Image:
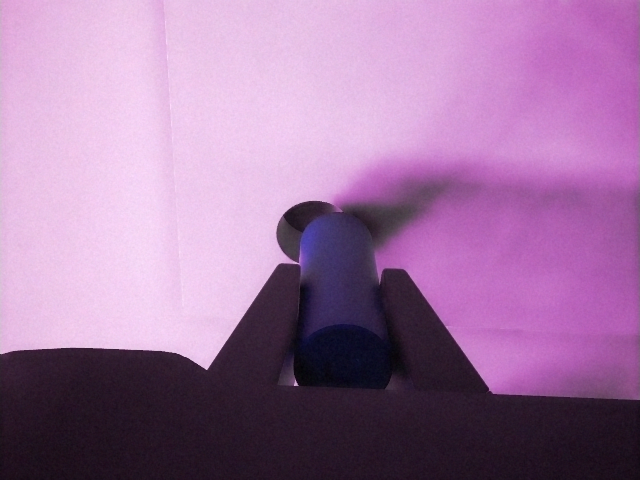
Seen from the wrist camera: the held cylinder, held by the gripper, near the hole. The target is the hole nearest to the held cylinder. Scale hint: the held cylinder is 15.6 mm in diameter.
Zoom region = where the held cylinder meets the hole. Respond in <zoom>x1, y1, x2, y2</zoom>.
<zoom>150, 80, 540, 470</zoom>
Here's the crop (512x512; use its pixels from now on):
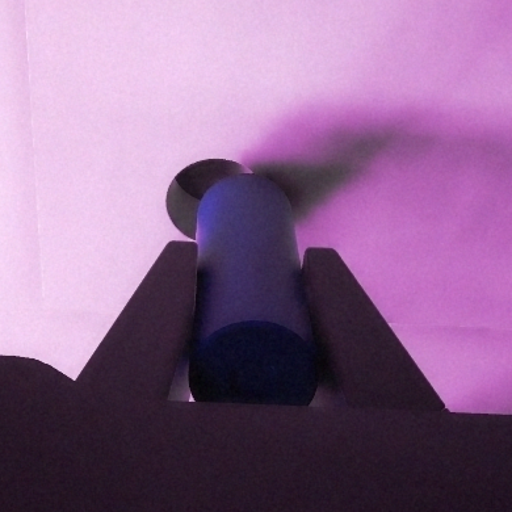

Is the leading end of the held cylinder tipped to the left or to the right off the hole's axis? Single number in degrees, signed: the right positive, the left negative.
-1

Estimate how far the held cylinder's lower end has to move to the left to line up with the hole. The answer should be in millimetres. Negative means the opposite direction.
+5

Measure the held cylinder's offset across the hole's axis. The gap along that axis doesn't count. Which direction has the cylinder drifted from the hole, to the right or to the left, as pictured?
It has drifted to the right.

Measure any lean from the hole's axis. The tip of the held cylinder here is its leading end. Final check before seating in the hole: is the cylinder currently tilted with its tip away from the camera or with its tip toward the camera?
It is tilted with its tip 9° away from the camera.

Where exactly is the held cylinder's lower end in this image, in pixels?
x=244, y=216

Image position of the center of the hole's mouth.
x=216, y=203

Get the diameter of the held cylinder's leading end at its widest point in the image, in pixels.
95

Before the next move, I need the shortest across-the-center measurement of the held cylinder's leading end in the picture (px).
86

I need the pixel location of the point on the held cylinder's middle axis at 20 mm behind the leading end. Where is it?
x=247, y=270

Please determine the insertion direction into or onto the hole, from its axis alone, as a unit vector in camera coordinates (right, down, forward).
[0.01, -0.53, 0.85]

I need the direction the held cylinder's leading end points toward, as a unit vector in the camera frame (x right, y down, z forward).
[0.00, -0.39, 0.92]

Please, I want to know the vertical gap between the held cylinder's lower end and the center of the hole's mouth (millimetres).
5

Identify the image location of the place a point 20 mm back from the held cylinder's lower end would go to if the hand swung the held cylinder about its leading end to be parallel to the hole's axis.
x=245, y=288

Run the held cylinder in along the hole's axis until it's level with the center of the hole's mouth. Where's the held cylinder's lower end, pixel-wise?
x=244, y=202

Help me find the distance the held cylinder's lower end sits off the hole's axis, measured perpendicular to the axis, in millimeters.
5
